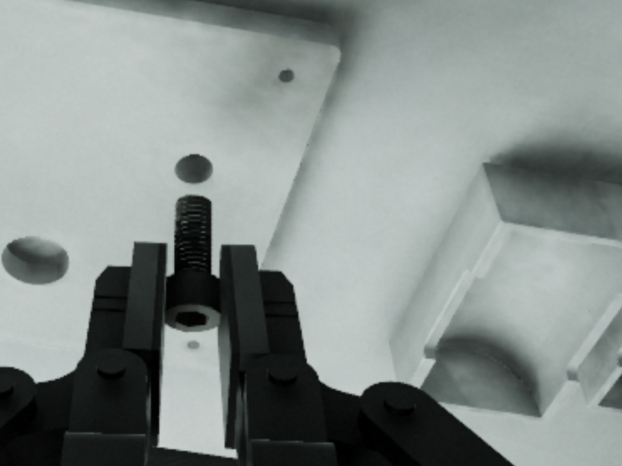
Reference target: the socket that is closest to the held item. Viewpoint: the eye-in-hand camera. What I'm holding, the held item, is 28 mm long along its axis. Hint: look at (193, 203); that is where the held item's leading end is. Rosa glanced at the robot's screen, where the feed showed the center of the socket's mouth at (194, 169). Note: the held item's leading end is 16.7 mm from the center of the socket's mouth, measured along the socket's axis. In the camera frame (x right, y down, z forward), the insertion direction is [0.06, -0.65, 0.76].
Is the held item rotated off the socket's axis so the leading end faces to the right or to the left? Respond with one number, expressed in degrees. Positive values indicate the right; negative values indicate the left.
1
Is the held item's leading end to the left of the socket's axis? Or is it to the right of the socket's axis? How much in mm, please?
0.3 mm left
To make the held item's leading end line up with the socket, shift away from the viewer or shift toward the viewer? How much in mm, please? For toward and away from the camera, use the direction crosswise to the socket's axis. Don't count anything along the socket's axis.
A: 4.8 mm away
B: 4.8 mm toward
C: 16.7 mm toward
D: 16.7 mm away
A
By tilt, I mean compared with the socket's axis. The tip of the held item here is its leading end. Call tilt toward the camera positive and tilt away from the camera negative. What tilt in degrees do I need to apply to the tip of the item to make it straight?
-14°
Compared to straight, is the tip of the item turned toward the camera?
Yes
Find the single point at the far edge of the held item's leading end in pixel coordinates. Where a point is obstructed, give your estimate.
(193, 213)
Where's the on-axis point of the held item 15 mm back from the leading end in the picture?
(192, 263)
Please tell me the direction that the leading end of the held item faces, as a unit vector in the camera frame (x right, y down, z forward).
[0.06, -0.82, 0.57]
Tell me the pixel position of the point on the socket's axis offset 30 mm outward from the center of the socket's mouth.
(195, 263)
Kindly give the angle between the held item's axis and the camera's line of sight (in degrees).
57
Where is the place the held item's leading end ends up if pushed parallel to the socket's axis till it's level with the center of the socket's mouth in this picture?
(192, 153)
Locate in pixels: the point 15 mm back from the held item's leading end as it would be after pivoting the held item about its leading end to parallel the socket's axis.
(194, 252)
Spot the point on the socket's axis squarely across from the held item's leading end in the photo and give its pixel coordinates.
(195, 219)
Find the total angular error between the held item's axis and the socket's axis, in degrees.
14
